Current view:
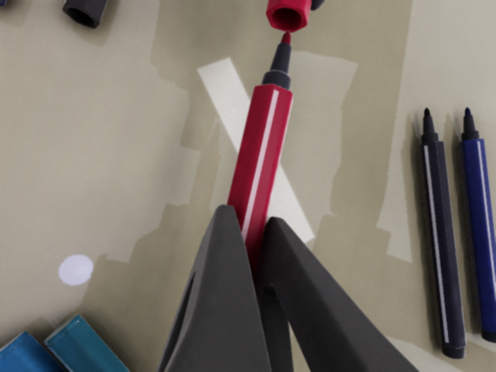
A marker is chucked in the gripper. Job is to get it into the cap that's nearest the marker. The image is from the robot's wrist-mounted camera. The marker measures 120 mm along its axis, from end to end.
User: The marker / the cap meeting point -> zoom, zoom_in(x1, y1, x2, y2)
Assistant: zoom_in(160, 0, 370, 210)
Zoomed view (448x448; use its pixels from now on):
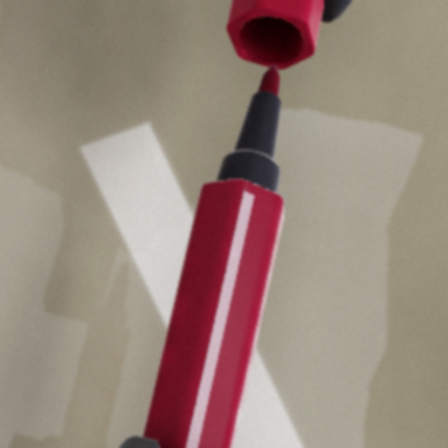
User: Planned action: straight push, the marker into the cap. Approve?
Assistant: Yes. It's lined up and straight, so guide it straight in.
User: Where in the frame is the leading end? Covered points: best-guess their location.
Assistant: (274, 65)
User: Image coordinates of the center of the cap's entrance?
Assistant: (270, 41)
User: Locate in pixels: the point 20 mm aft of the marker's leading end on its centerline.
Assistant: (239, 218)
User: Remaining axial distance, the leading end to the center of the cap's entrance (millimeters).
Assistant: 4.0 mm
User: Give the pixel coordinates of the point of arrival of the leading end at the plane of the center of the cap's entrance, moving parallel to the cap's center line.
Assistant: (280, 36)
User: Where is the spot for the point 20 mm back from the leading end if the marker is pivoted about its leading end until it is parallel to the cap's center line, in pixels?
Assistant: (243, 220)
